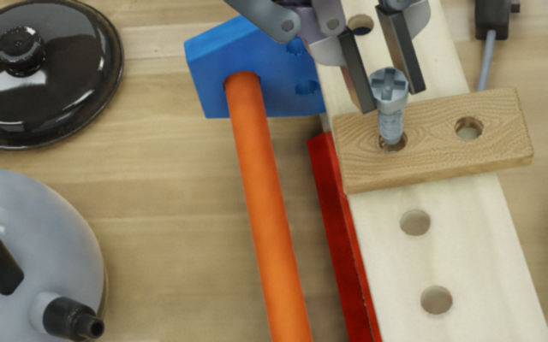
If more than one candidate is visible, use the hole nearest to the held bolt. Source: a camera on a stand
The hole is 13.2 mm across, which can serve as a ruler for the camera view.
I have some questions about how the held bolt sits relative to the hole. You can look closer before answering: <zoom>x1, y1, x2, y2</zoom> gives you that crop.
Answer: <zoom>360, 100, 460, 200</zoom>
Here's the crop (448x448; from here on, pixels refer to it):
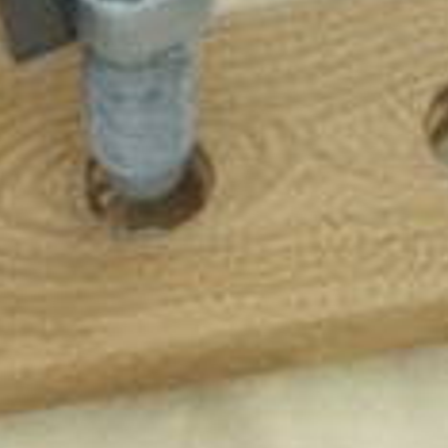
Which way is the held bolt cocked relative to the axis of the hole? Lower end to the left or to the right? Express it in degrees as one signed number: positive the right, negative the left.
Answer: 0
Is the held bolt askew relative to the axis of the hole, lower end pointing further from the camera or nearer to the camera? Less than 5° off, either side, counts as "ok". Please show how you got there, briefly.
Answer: Lower end at [144, 167]
30 mm back along its center line: [135, 36]
If it were straight, that would be at [130, 3]
The difference has a component of 31.4 px nearer to the camera
At about 8.2 px/mm, that's 31.4 / 8.2 = 3.8 mm
Its top leans asin(3.8 / 30) = 7° that way, so its lower end points further from the camera
=> Further
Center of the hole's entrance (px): [146, 178]
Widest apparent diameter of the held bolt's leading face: 80 px
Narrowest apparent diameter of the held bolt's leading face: 71 px
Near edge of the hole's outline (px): [150, 231]
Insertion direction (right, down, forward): [0.13, 0.52, 0.84]
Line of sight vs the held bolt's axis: 26°
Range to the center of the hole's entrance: 54.4 cm
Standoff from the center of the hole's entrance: 2.2 mm
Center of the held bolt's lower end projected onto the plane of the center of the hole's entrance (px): [145, 178]
